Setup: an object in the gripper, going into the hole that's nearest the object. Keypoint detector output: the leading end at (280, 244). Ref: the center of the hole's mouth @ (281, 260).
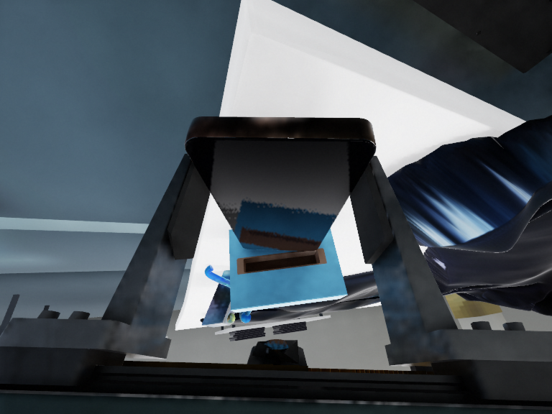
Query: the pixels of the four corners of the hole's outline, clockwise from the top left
(243, 258), (317, 249), (320, 263), (244, 272)
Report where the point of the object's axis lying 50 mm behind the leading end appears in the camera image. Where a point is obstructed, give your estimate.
(279, 228)
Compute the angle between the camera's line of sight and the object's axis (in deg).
15°
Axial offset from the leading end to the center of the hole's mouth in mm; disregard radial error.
Unclear from this far: about 0 to 20 mm. A closer look would settle it.
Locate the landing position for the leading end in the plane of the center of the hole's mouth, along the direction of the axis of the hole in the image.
(280, 246)
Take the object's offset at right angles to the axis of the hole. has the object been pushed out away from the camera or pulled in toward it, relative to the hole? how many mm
pushed out away from the camera, 15.1 mm
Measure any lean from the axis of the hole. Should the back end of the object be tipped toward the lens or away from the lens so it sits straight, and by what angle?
Away from the lens, 4°
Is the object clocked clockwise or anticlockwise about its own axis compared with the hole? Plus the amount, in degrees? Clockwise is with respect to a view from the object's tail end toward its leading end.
Clockwise, 9°
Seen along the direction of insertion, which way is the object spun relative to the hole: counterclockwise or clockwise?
It's spun clockwise.
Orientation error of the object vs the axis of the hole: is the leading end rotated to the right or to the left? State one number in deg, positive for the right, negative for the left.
0
